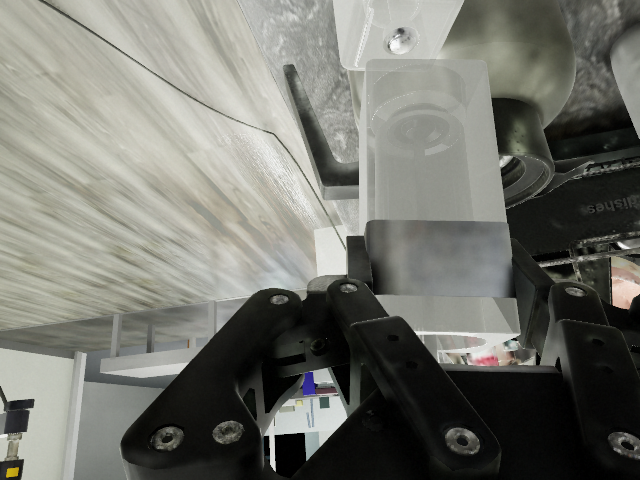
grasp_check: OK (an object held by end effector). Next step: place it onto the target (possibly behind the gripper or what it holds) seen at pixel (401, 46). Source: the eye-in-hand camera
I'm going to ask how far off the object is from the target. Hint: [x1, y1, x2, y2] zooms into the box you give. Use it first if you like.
[350, 0, 530, 180]
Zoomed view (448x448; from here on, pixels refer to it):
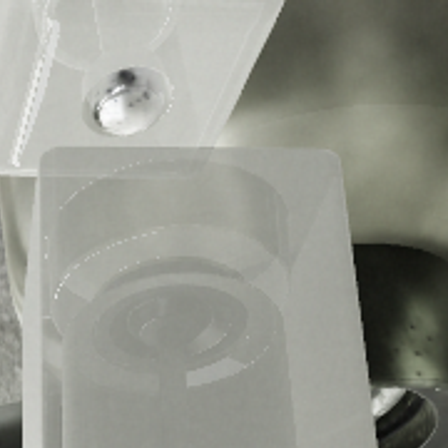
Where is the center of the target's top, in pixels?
x=129, y=116
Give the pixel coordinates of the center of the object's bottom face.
x=164, y=242
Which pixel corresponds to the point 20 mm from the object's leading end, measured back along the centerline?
x=170, y=340
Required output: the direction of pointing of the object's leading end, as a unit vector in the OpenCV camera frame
[0.03, -0.93, 0.36]
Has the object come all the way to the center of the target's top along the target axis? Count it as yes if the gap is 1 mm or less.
no
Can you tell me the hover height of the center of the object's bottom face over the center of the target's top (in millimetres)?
25
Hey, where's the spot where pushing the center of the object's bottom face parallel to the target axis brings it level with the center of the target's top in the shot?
x=143, y=130
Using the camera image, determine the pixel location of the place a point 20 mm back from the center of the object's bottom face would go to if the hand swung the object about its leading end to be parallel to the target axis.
x=183, y=339
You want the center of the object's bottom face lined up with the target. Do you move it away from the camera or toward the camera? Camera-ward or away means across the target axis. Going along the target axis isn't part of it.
toward
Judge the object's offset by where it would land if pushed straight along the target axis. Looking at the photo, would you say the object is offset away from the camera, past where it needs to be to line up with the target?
Yes
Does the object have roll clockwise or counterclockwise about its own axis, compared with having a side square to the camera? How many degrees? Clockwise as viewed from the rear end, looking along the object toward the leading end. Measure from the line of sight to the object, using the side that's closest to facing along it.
12.2° clockwise
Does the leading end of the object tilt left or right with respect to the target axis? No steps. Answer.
right
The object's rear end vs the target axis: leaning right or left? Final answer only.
left
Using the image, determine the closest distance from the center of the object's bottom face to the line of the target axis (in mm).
5
